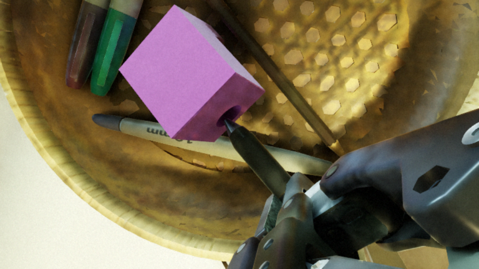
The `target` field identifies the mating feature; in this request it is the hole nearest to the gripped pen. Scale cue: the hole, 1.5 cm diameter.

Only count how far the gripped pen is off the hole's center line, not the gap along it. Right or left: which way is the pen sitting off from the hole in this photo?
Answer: left
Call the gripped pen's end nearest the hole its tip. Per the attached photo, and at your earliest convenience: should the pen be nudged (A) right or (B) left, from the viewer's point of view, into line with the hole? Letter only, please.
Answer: A
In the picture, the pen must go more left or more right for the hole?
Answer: More right
